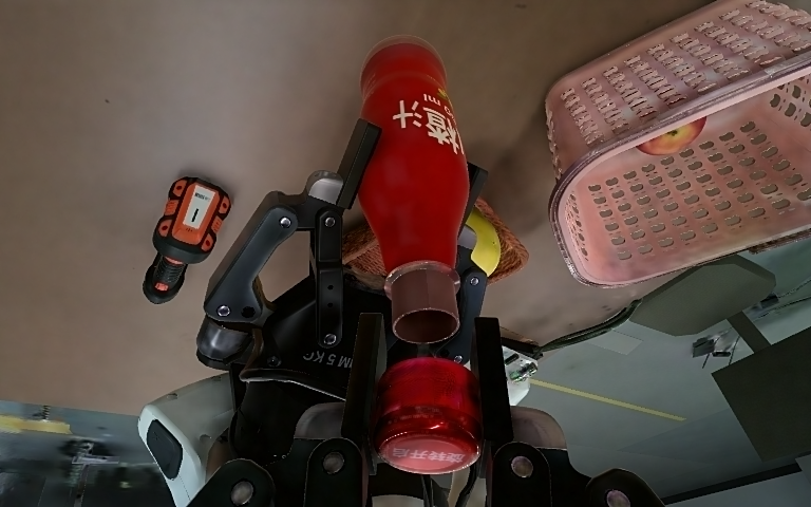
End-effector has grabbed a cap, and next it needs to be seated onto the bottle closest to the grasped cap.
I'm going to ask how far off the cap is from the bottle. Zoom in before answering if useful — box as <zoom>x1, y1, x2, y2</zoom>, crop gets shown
<zoom>210, 187, 530, 507</zoom>
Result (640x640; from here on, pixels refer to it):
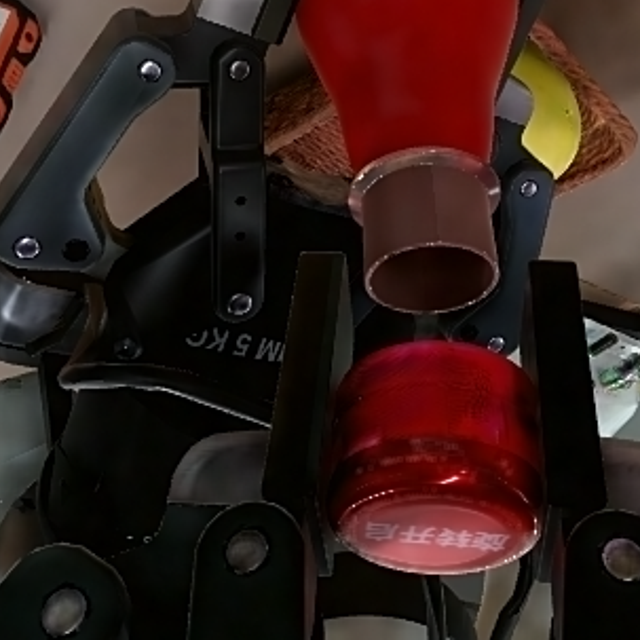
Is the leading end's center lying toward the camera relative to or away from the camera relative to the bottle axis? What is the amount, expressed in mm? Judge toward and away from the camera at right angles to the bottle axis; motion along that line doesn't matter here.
Toward, 15 mm
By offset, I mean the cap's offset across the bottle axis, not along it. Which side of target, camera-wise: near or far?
Near.
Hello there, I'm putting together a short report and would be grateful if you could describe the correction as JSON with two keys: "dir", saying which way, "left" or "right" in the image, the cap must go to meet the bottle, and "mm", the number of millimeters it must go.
{"dir": "right", "mm": 1}
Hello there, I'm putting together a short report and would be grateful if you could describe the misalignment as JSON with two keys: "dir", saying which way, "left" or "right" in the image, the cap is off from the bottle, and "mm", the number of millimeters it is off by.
{"dir": "left", "mm": 1}
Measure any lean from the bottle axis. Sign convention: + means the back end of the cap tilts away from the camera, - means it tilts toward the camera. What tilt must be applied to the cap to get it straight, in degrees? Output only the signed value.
+8
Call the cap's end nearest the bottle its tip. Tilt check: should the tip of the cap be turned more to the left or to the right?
left
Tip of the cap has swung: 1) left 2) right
2
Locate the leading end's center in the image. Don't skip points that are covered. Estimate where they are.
(436, 398)
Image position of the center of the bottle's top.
(432, 280)
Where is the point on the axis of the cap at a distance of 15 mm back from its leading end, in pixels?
(436, 503)
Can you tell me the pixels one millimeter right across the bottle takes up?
5.7
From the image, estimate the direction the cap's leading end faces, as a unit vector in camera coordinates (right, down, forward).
[0.04, -0.66, 0.75]
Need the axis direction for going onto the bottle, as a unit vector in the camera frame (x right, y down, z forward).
[-0.05, -0.76, 0.65]
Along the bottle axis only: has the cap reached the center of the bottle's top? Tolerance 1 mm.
No
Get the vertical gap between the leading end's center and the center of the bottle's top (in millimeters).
28 mm
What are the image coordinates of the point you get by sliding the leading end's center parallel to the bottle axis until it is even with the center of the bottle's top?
(421, 233)
